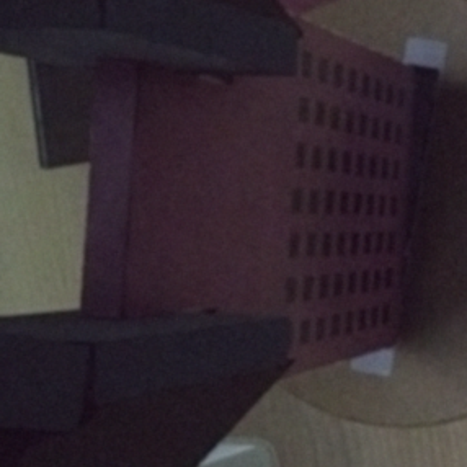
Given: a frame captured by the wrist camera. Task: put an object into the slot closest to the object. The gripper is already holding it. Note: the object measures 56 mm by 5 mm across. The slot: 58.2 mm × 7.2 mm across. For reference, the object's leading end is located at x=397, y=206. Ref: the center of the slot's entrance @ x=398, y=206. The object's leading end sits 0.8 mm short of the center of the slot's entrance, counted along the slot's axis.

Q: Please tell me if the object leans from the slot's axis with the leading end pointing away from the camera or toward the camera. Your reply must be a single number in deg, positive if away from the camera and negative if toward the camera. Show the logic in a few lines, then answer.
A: If it were straight, the object would be seen about 26° from end-on
It's seen about 16° from end-on
Its tail end leans 26 - 16 = 10° toward the camera, so its leading end points away from the camera
=> 10
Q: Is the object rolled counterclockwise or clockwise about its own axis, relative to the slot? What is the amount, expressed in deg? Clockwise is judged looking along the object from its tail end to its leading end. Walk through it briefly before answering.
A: Across its leading end, its midline runs from x=388, y=340 to x=406, y=71
Matched to the slot, that would run from x=373, y=339 to x=421, y=73
So it's rolled about 6° counterclockwise
=> Counterclockwise, 6°
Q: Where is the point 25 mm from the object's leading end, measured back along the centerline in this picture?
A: x=356, y=203
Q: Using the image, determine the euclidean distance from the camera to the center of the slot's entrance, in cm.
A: 26.8 cm
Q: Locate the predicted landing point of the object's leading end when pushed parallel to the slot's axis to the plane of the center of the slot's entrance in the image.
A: x=399, y=206
